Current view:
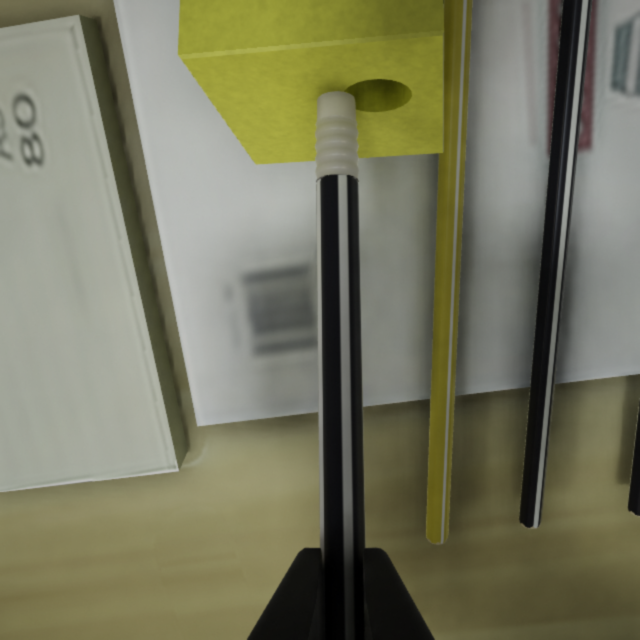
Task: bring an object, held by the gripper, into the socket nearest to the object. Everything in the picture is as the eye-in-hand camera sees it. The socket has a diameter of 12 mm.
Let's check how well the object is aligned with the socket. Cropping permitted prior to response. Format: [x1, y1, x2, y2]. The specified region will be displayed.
[150, 0, 420, 270]
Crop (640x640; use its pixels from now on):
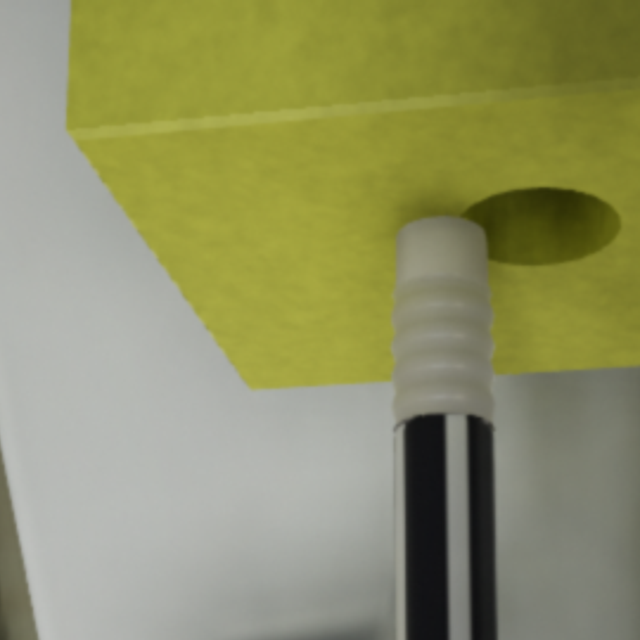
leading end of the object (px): [441, 230]
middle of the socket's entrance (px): [537, 228]
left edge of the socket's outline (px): [454, 230]
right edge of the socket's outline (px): [621, 226]

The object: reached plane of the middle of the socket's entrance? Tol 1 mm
yes
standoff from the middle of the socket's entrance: 0 mm
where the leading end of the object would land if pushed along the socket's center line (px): [441, 226]
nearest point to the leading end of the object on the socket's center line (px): [537, 232]

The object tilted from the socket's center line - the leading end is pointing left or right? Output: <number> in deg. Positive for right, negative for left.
-1

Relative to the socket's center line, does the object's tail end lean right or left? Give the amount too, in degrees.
right, 1 deg

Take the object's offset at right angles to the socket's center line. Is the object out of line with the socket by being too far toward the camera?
Yes

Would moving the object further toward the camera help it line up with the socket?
No

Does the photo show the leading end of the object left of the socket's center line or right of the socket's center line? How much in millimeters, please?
left, 7 mm

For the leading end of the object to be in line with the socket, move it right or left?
right
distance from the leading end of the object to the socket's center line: 7 mm
